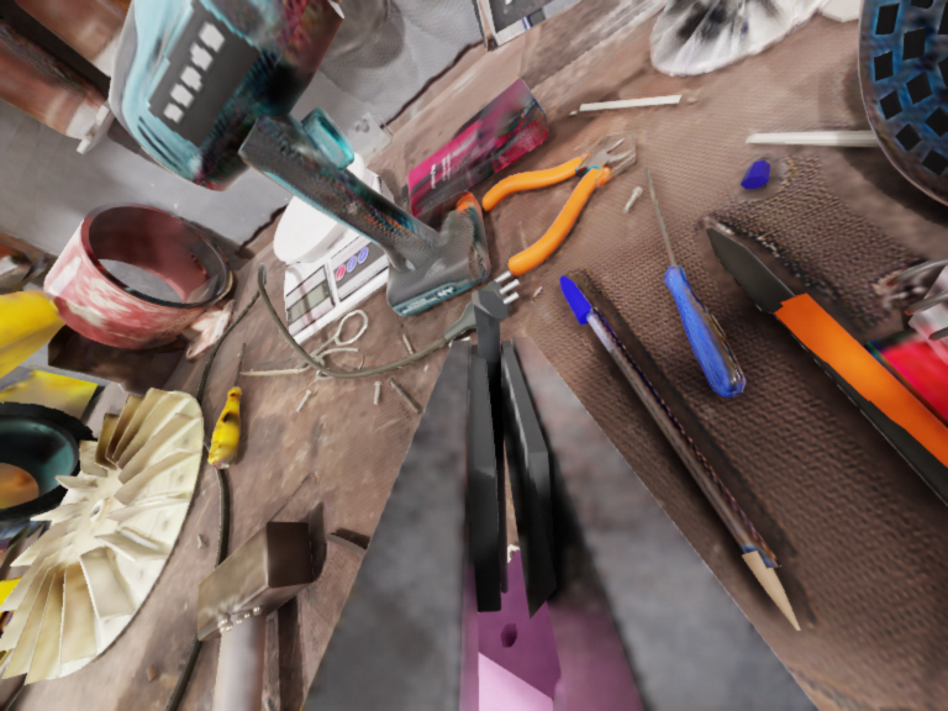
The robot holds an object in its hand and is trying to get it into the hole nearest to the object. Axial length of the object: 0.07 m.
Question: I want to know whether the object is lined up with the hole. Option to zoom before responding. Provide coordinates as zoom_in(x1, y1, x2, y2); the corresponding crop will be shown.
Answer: zoom_in(420, 450, 660, 690)
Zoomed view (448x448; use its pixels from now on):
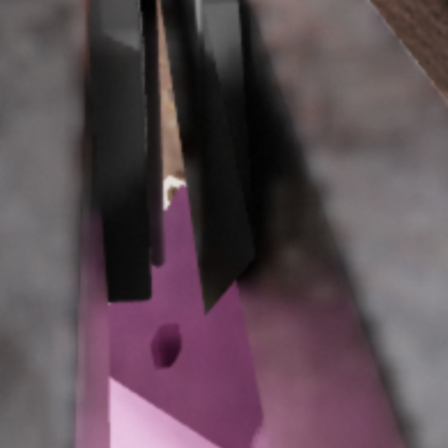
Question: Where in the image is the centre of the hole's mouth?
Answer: (166,344)
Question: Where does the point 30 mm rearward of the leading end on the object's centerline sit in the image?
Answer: (145,52)
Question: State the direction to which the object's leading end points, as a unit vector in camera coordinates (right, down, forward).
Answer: [0.08, 0.97, 0.23]
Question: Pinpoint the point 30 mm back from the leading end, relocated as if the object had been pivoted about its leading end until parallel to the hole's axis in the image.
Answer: (148,47)
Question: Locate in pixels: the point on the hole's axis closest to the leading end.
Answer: (162,275)
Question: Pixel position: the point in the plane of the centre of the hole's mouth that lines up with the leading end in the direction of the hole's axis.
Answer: (165,331)
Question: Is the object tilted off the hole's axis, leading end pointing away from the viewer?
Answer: yes
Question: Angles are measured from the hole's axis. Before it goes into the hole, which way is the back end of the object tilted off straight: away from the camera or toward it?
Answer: The back end is tilted 2° toward the camera.
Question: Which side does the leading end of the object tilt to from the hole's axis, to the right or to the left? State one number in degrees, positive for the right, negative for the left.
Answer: 1
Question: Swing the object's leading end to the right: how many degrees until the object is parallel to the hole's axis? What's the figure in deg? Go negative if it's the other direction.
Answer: -1
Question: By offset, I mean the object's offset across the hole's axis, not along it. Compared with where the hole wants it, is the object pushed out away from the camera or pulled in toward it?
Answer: Pushed out
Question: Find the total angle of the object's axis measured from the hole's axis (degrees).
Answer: 2°
